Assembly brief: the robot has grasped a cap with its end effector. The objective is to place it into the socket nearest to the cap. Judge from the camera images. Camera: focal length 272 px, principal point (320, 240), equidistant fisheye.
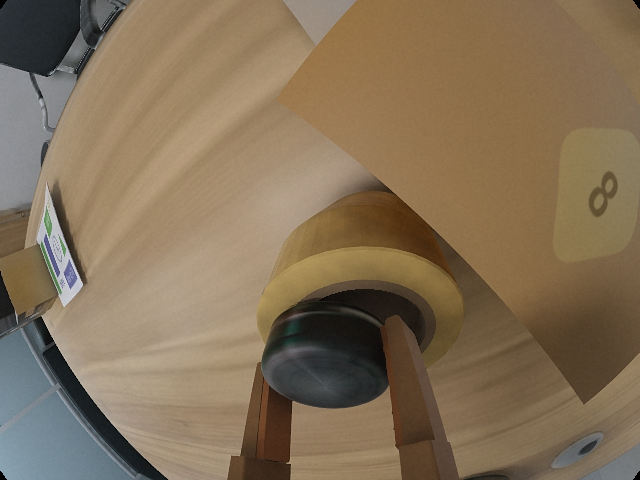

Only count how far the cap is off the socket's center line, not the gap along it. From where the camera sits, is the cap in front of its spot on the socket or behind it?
behind

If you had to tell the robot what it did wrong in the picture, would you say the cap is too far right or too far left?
I'd say it's too far left.

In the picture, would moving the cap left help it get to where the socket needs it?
No
